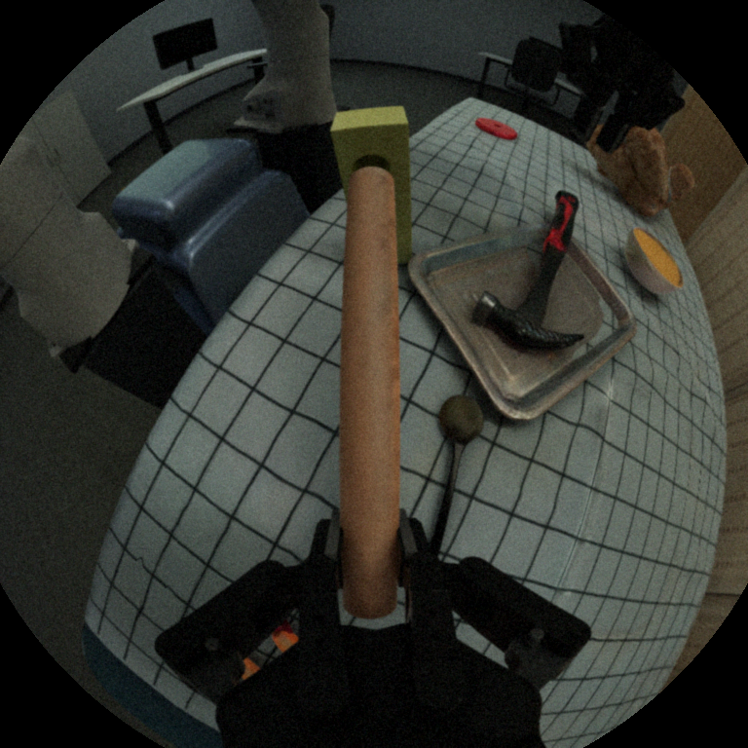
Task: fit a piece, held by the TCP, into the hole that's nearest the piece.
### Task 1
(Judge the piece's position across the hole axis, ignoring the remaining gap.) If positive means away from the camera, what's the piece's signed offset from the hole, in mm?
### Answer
-9.0 mm
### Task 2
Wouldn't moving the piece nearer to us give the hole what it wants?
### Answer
No
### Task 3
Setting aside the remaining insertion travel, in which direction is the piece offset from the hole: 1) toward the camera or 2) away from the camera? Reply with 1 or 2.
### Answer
1
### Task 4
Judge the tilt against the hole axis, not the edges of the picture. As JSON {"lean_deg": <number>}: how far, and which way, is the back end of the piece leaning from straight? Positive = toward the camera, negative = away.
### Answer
{"lean_deg": -12.8}
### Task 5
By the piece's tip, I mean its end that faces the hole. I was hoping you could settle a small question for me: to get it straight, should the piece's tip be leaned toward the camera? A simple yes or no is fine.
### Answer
No
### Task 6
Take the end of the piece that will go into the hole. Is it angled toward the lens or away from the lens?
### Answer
Toward the lens
